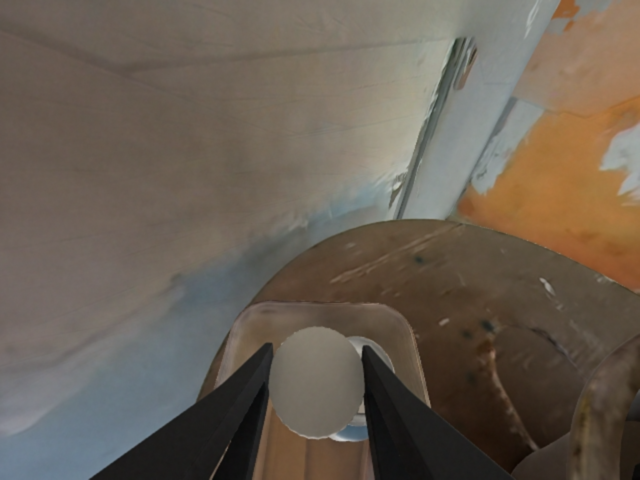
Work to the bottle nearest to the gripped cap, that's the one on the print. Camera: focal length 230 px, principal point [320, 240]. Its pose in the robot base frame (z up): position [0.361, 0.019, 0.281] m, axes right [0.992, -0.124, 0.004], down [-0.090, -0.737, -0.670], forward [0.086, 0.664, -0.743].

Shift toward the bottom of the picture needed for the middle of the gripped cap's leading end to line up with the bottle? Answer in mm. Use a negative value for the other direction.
-4.1
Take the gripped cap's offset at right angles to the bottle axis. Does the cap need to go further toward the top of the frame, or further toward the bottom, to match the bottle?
Further toward the top
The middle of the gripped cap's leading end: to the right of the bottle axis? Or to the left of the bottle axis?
Left
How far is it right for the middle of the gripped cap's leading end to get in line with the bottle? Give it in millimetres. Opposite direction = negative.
+20.5
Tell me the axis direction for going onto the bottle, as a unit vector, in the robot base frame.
[0.00, 0.00, -1.00]
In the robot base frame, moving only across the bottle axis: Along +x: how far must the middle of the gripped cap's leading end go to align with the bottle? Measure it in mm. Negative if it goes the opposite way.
+20.8
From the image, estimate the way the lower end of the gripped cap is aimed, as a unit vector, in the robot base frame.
[0.00, 0.00, -1.00]
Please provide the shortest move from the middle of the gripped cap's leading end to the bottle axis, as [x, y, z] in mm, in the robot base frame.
[20.8, 1.5, 0.0]
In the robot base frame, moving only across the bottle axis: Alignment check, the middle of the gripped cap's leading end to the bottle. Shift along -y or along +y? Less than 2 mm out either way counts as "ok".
ok
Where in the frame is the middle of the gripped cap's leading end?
[316, 381]
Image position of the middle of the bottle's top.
[359, 372]
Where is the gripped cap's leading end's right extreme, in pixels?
[361, 381]
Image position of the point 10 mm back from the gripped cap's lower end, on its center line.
[316, 375]
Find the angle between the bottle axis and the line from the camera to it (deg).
15
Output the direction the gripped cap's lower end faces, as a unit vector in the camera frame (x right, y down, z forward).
[-0.01, 0.67, 0.74]
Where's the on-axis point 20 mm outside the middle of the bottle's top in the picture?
[365, 360]
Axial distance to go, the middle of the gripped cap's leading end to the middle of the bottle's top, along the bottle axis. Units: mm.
Unclear when looking along the axis: probably 0 to 5 mm. A side view would settle it.
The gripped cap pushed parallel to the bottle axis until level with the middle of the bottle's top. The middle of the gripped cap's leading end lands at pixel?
[316, 382]
